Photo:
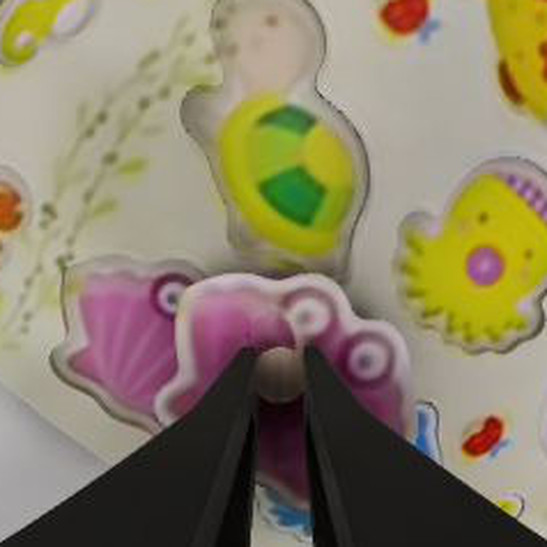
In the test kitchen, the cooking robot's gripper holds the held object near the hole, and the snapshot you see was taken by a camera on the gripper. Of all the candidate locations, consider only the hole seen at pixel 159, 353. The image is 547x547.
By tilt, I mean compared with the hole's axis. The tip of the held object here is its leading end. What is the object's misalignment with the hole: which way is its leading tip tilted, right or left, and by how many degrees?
Right, 6 degrees
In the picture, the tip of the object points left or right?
right
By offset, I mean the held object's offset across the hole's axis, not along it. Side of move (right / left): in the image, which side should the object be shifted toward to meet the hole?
Left
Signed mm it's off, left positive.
-33.0 mm
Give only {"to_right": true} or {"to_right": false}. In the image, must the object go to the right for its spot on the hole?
{"to_right": false}
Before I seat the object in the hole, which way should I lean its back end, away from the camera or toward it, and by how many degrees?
Away from the camera, by 21 degrees.
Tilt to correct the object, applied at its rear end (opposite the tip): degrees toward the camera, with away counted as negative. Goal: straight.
-21°
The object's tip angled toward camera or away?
away
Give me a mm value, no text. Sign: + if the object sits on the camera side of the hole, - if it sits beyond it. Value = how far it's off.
3.6
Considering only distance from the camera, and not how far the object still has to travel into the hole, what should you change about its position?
Move it farther from the camera
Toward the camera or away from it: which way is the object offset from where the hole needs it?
Toward
